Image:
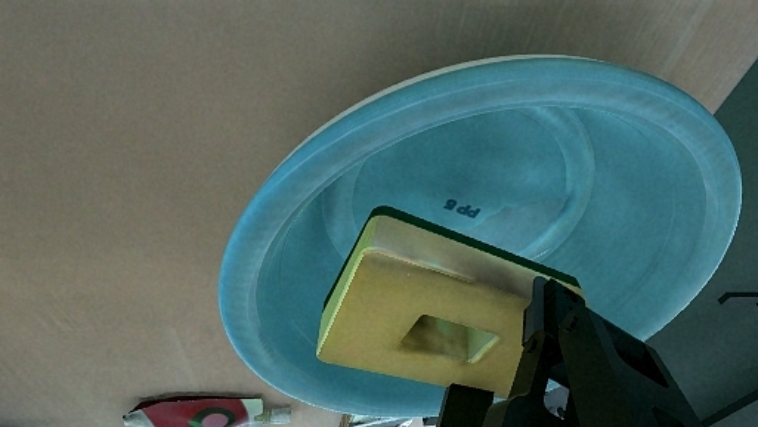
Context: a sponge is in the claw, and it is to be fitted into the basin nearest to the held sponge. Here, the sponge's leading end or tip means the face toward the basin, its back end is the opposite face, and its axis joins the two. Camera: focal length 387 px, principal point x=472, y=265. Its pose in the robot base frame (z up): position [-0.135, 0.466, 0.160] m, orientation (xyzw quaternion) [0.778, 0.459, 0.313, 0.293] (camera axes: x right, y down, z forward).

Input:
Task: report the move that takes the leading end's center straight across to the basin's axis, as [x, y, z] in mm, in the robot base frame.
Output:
[33.2, 10.4, 0.0]
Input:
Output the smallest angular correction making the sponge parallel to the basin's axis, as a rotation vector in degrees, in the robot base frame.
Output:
[-4, 7, 0]
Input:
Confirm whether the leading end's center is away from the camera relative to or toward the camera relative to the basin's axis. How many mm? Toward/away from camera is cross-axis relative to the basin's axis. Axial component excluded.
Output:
29.7 mm toward
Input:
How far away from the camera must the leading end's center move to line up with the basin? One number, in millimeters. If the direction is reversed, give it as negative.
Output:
29.7
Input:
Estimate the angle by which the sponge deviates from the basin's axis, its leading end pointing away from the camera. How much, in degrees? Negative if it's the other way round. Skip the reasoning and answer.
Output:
6
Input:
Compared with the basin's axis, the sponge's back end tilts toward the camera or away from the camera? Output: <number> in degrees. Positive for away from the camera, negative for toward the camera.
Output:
-6
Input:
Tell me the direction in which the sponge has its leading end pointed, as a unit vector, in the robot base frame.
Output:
[0.13, 0.07, -0.99]
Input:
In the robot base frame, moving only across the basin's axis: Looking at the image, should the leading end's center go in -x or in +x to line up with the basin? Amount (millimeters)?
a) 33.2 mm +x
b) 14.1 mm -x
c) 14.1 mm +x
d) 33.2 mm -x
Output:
a
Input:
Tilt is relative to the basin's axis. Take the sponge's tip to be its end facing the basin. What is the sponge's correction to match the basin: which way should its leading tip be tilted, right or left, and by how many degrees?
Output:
Left, 6 degrees
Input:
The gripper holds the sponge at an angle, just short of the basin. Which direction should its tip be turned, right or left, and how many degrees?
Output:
Left, 6 degrees
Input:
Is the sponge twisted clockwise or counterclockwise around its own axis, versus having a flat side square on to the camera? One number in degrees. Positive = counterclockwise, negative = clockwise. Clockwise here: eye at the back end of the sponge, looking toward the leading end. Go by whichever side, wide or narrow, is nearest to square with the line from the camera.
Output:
-32
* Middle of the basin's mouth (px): x=494, y=302
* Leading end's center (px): x=453, y=292
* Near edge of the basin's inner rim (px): x=454, y=115
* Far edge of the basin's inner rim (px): x=511, y=380
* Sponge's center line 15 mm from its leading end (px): x=455, y=318
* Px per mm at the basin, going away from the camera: 1.0
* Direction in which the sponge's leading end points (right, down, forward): [-0.10, -0.69, 0.71]
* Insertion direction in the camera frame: [-0.22, -0.74, 0.63]
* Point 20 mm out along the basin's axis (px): x=504, y=334
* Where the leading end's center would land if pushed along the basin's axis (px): x=450, y=278
